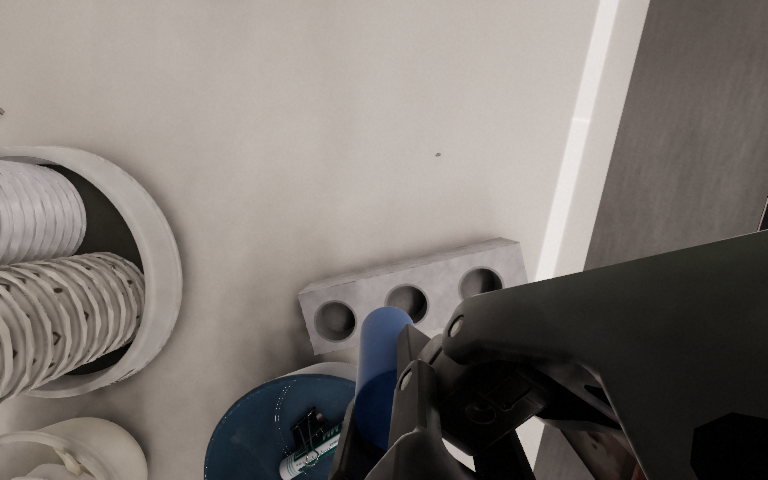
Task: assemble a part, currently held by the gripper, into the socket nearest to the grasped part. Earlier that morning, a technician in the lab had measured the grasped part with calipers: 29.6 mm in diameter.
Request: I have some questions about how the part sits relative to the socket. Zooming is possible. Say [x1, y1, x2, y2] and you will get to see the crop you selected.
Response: [280, 200, 470, 390]
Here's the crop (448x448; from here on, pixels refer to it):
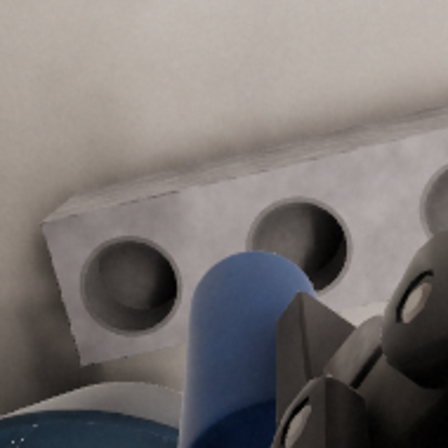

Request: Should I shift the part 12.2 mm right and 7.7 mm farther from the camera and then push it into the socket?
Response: Not yet. Tilt the part's rear end 6° left, pivoting on its leading end. Then make that move, and slide it straight in.
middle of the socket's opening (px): (298, 248)
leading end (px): (254, 311)
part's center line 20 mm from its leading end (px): (260, 355)
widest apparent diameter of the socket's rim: 96 px
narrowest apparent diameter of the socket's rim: 92 px
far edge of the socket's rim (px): (298, 294)
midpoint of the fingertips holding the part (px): (281, 422)
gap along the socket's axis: 65.7 mm
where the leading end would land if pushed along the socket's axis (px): (262, 225)
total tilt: 6°
